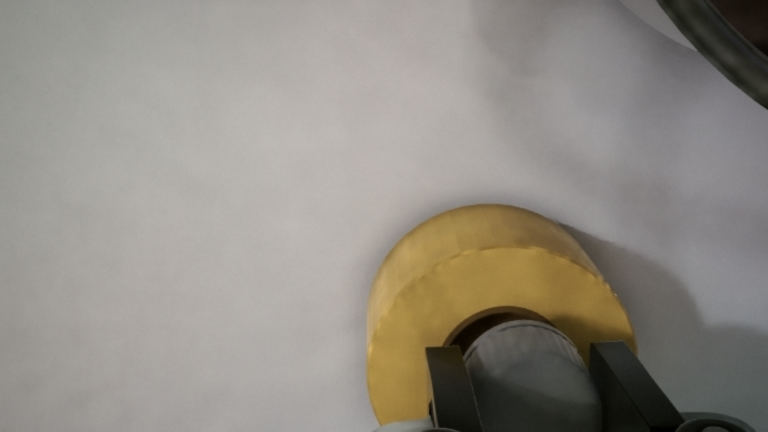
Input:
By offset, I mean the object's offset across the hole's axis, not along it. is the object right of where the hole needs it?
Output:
yes

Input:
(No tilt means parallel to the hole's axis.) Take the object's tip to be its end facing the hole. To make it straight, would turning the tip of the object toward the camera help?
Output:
Yes

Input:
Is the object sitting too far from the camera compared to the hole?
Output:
No
